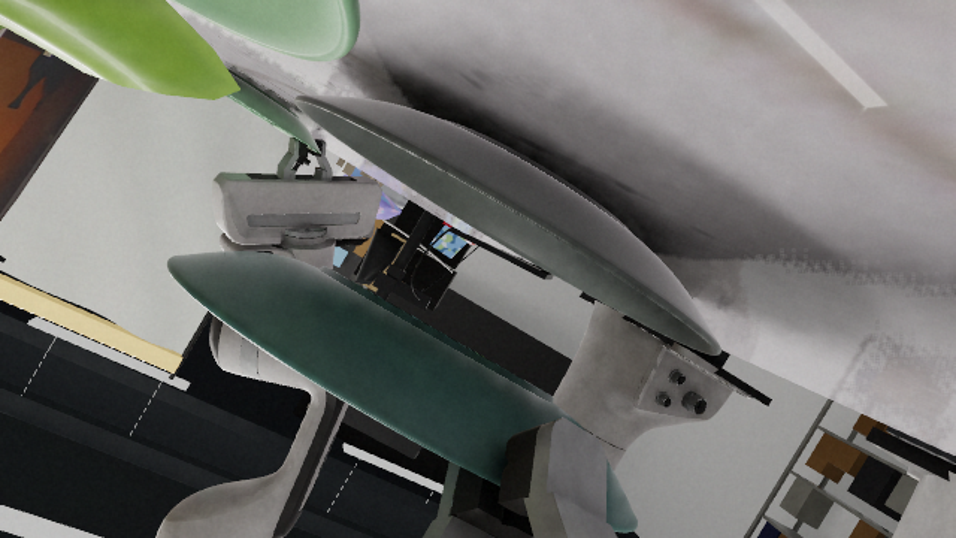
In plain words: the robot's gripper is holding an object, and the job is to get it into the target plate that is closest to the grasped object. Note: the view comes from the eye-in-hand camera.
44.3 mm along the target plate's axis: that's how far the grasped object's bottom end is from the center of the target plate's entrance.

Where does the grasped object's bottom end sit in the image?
(439, 331)
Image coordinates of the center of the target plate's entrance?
(503, 233)
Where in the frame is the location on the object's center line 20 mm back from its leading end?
(411, 379)
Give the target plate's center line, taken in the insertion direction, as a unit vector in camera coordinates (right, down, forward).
[0.51, -0.86, -0.01]
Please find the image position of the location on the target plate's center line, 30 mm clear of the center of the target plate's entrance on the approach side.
(464, 297)
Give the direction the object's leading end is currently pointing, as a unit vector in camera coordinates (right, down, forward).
[0.49, -0.86, 0.12]
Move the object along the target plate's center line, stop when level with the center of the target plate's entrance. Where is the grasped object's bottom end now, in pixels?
(500, 228)
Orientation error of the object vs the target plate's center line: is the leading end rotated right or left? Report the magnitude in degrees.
left, 1 degree
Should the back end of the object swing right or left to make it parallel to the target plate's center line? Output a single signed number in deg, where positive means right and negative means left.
-1
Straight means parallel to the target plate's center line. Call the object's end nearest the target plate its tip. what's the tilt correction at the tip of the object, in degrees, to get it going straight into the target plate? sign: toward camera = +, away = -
+8°
